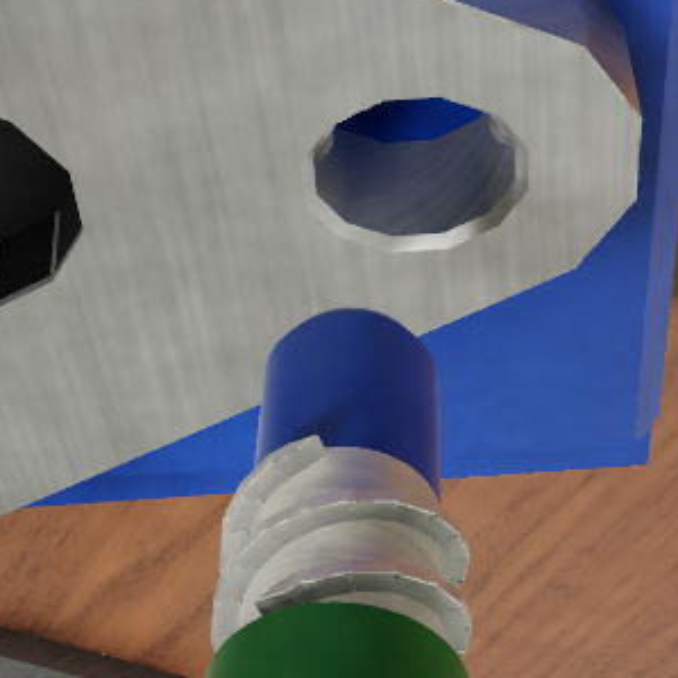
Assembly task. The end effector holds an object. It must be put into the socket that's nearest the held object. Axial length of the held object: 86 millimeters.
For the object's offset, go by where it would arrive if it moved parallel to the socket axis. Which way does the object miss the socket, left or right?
left

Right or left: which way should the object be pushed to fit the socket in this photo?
It should be pushed to the right.

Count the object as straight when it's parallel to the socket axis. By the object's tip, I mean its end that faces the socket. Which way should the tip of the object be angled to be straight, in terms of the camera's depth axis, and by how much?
Toward the camera, 14°

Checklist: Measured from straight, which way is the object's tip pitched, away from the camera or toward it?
The tip is pitched 14° away from the camera.

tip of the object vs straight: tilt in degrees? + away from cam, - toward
+14°

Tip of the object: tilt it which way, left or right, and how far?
3° to the left

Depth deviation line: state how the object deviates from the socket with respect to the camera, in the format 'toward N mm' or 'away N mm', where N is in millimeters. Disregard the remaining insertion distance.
toward 5 mm

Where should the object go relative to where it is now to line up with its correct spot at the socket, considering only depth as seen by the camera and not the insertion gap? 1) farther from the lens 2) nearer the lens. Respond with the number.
1
